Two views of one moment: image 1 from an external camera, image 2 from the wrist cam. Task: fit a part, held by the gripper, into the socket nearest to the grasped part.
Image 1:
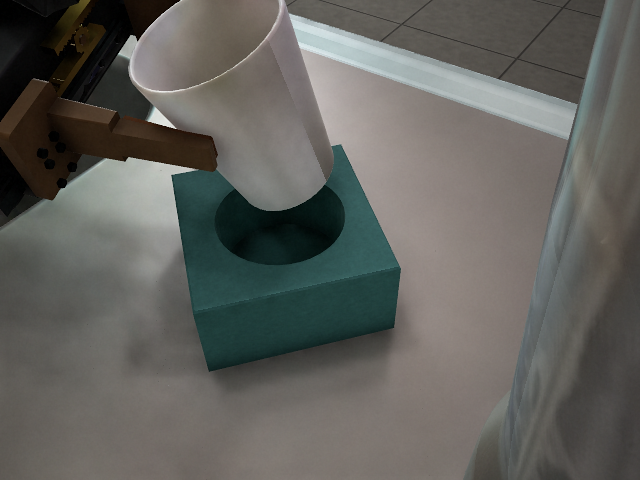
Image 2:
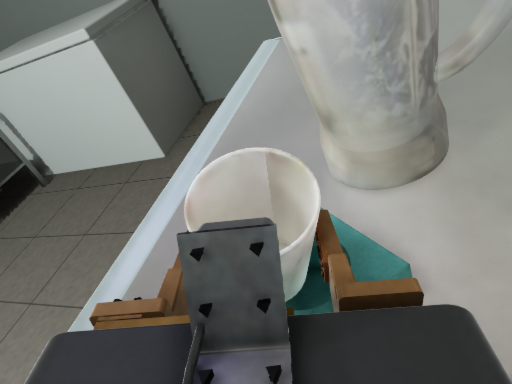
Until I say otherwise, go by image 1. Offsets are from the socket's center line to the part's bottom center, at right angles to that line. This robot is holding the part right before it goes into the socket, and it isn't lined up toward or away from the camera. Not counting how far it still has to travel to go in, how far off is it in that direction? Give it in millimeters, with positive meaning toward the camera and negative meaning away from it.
-18 mm

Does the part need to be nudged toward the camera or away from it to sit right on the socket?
Toward it

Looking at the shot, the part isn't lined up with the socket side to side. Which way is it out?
Right

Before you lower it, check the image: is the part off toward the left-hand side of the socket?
No

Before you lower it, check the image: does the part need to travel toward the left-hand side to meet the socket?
Yes

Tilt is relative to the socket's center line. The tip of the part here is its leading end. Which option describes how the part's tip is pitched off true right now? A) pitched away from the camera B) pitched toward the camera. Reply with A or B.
A

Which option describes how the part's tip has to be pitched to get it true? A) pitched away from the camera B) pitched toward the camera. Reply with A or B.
B

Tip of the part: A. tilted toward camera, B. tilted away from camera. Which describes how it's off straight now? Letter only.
B

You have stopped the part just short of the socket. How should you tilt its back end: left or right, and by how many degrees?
Right, 20°
